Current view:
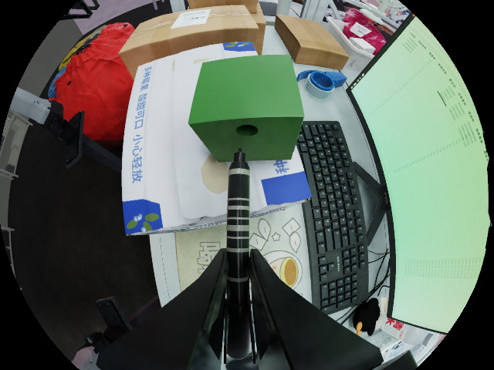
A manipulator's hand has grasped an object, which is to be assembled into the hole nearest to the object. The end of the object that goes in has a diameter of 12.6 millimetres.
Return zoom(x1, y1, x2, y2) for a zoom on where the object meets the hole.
zoom(170, 100, 310, 240)
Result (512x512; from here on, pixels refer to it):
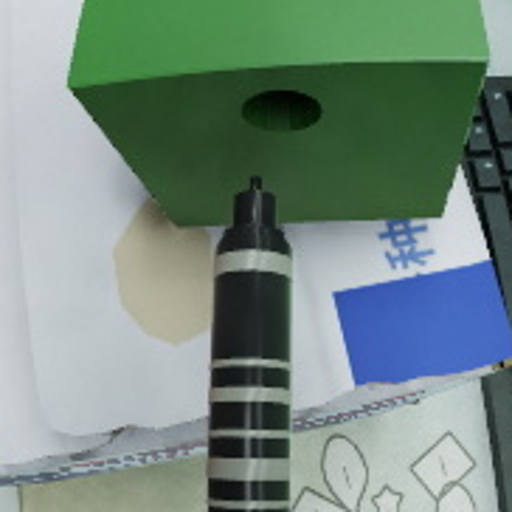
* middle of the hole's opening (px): (281, 112)
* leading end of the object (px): (255, 175)
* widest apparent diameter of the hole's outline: 81 px
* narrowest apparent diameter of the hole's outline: 42 px
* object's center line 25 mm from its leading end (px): (252, 325)
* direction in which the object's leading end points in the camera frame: [0.01, -0.97, 0.23]
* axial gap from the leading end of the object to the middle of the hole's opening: 9 mm
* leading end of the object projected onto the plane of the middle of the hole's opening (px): (257, 126)
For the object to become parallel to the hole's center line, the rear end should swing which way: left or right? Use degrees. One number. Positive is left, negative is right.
-0.2
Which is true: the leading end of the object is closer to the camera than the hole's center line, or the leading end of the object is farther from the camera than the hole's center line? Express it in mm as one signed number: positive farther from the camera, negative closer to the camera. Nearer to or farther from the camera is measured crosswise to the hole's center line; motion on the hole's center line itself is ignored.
5
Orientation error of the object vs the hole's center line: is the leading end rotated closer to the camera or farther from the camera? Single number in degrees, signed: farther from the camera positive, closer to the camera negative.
0.1
